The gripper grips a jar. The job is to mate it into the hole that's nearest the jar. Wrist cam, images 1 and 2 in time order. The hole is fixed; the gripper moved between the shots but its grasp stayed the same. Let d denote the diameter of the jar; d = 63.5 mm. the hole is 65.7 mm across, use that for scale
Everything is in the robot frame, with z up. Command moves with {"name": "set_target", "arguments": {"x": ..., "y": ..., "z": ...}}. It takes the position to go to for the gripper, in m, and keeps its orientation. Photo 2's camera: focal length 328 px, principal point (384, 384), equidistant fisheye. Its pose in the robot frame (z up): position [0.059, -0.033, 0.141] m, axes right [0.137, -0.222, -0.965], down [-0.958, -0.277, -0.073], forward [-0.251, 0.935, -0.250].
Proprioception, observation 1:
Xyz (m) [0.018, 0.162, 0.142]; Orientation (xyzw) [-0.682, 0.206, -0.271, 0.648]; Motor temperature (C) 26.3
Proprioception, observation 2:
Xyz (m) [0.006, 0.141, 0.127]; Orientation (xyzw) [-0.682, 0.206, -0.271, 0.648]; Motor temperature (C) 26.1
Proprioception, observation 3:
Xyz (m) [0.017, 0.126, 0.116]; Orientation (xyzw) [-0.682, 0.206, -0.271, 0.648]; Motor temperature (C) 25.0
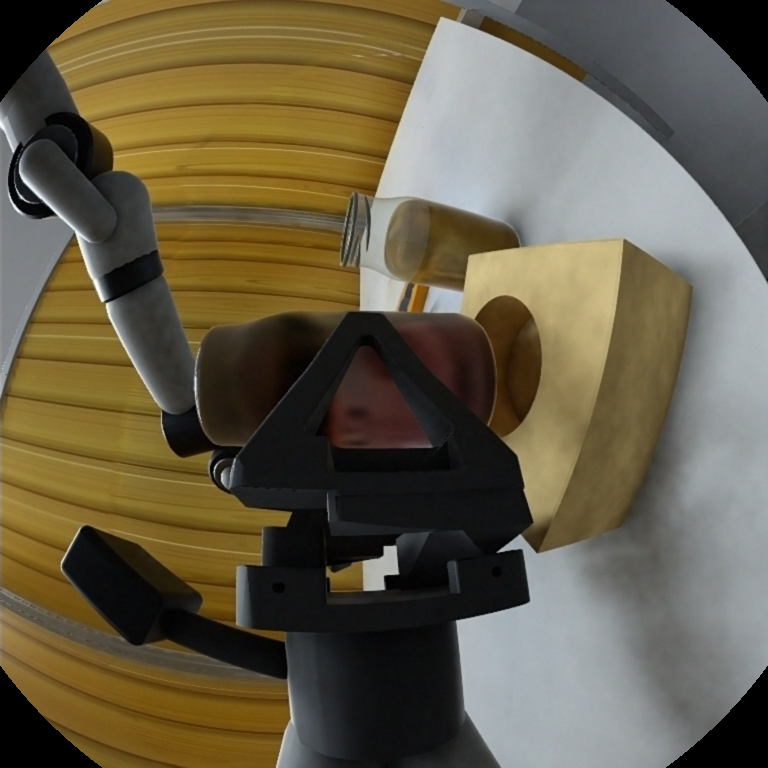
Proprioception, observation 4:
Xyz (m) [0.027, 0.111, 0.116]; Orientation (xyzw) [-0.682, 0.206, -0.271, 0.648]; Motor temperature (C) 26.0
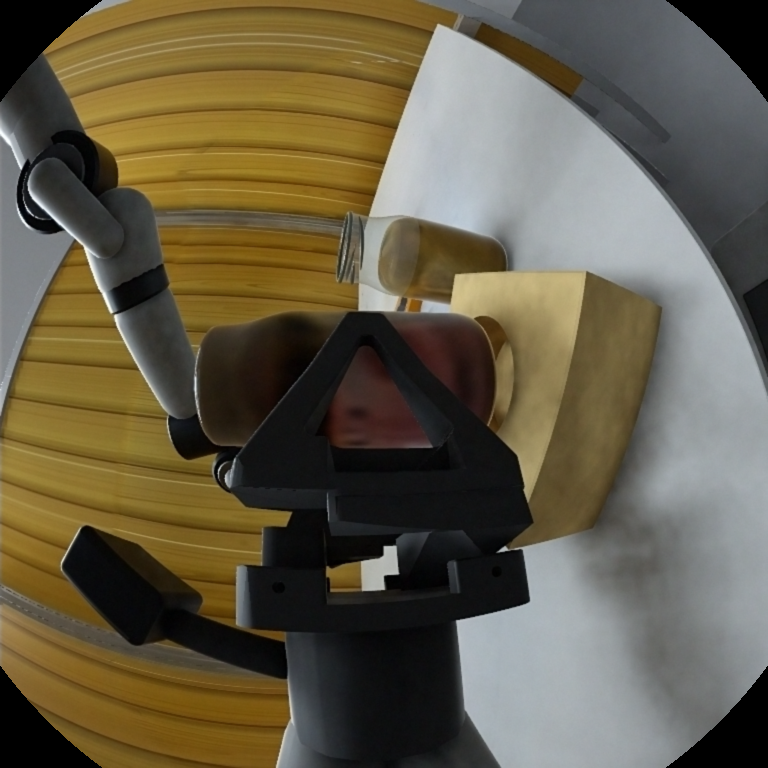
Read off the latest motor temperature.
26.0 C

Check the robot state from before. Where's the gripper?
[0.027, 0.111, 0.116]

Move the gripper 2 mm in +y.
{"name": "set_target", "arguments": {"x": 0.027, "y": 0.113, "z": 0.116}}
